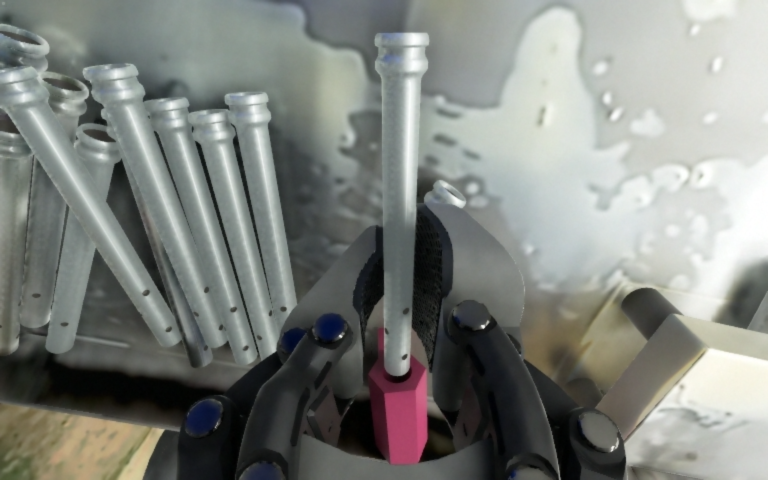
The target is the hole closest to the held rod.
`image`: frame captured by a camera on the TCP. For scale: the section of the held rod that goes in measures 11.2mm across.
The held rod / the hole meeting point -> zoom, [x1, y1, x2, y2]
[300, 280, 430, 410]
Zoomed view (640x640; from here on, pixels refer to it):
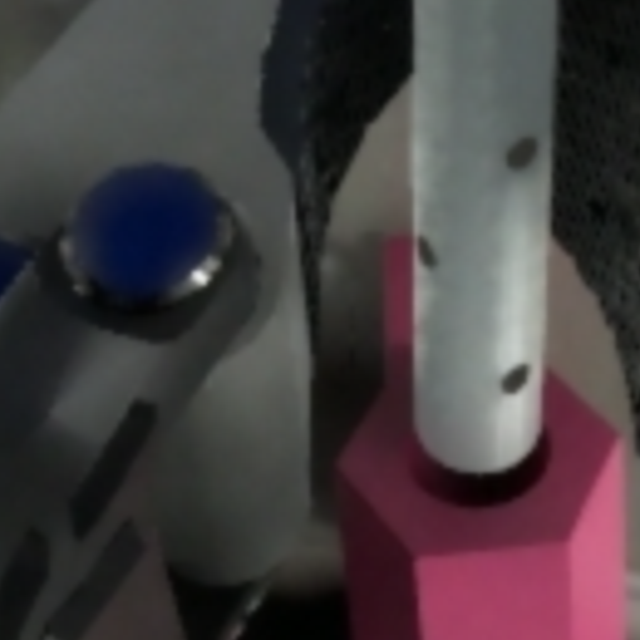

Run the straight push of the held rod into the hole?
No. Tilt the held rod's tail end 3° to the left and 2° further from the camera, pivoting on its leading end. Shift the held rod 2 mm nearer to the camera. Then push it straight in.
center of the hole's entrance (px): (477, 448)
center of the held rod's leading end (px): (477, 425)
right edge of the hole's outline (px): (551, 444)
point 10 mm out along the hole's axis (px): (472, 364)
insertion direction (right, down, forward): [0.06, 0.89, 0.45]
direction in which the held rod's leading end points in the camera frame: [0.01, 0.87, 0.49]

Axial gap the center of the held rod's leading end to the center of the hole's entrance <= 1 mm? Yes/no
yes
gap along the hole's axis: 1 mm
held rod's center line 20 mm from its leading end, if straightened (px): (466, 252)
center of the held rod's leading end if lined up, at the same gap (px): (477, 442)
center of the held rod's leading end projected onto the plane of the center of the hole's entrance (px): (478, 431)
